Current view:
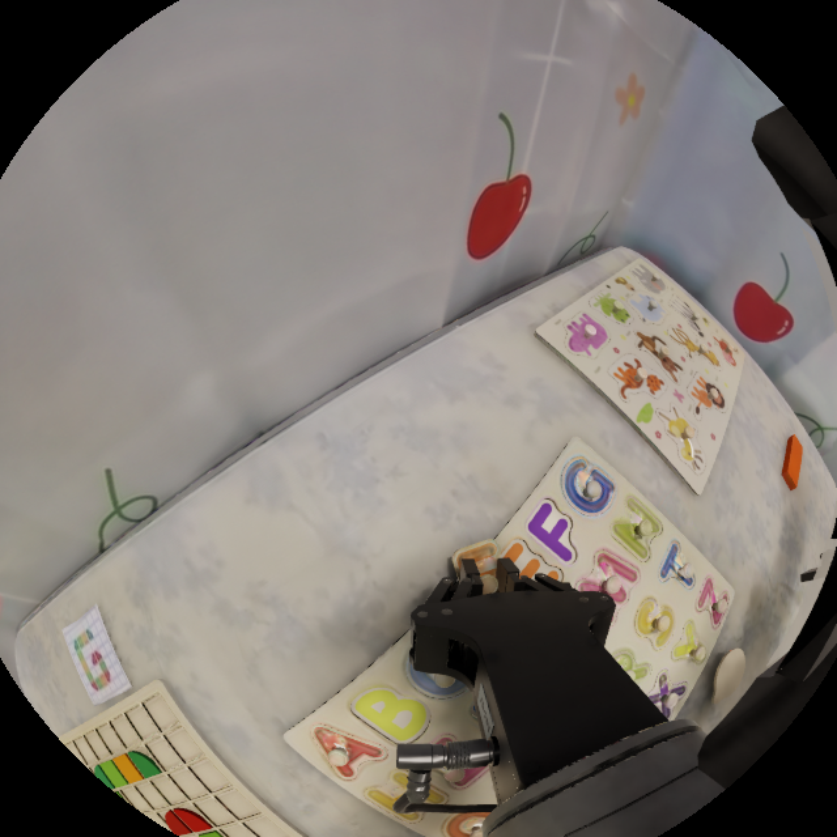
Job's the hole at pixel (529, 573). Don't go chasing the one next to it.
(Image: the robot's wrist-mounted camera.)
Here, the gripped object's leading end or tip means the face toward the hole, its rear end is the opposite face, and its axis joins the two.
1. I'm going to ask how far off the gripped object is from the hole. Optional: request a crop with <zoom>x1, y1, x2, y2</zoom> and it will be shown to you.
<zoom>350, 410, 640, 700</zoom>
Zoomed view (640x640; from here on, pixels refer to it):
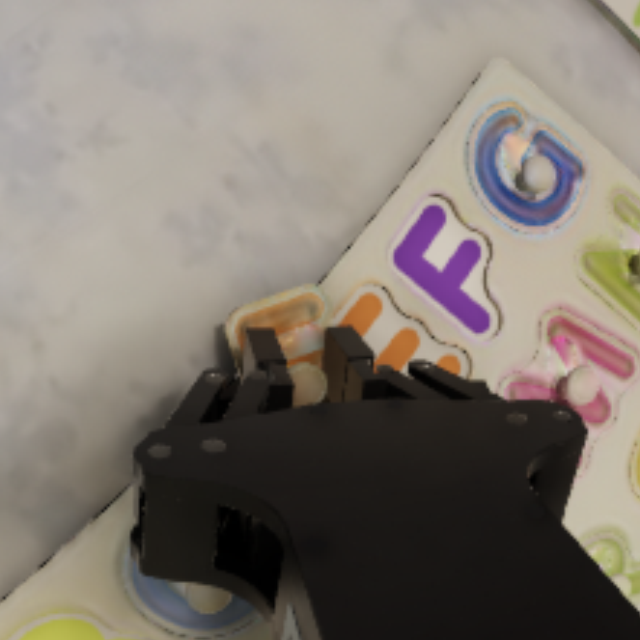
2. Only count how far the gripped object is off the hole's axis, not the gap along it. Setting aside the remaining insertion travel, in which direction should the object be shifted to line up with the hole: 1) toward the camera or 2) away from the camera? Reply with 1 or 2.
2
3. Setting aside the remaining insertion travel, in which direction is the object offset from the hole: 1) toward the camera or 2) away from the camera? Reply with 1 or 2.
1
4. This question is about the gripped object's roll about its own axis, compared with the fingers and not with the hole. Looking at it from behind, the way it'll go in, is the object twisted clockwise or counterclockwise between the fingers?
counterclockwise
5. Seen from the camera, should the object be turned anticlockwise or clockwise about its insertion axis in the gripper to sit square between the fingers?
Clockwise
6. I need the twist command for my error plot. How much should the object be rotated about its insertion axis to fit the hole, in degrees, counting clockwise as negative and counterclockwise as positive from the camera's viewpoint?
30°
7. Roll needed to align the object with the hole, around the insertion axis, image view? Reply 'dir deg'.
ccw 30
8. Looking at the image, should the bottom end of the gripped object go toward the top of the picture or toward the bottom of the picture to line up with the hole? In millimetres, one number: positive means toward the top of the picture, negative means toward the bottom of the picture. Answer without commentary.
0
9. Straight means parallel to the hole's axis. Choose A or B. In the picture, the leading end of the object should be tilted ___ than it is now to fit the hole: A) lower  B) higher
A
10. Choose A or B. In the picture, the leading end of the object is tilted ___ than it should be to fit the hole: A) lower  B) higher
B
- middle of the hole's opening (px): (396, 359)
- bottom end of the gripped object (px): (298, 371)
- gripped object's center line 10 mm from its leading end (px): (306, 373)
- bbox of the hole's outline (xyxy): [303, 271, 480, 446]
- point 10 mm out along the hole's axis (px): (408, 358)
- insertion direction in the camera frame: [-0.05, 0.47, 0.88]
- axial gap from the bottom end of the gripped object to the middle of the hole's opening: 6 mm
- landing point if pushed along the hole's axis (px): (292, 372)
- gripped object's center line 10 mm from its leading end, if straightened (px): (307, 370)
